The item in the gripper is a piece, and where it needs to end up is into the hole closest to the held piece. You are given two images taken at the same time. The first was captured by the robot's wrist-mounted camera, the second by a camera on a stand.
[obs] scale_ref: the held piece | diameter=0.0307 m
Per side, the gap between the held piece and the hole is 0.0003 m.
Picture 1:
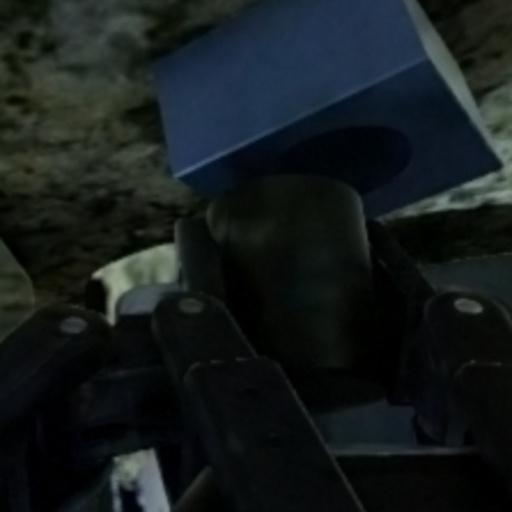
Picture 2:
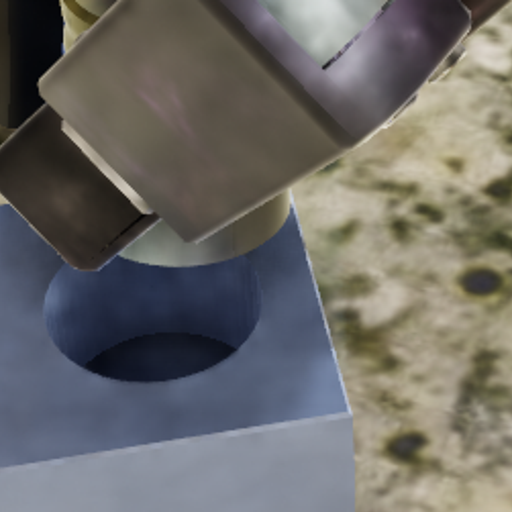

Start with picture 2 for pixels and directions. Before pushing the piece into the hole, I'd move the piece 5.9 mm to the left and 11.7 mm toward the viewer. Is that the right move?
Not yet. Tilt the piece's back end 3 degrees to the left and 7 degrees toward the viewer, pivoting on its leading end. Then make that move, and guide it straight in.
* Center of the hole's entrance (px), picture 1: [336, 169]
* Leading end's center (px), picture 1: [283, 211]
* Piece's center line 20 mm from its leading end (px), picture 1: [293, 304]
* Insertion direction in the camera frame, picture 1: [-0.12, -0.83, 0.54]
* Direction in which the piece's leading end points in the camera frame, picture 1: [0.02, -0.86, 0.52]
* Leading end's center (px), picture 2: [183, 202]
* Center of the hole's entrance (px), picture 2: [153, 301]
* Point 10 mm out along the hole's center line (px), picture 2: [147, 251]
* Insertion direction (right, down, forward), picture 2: [0.06, 0.68, 0.73]
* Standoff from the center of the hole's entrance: 7.7 mm
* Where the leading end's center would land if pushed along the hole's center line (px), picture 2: [187, 241]
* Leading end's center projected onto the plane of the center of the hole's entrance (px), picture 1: [274, 179]
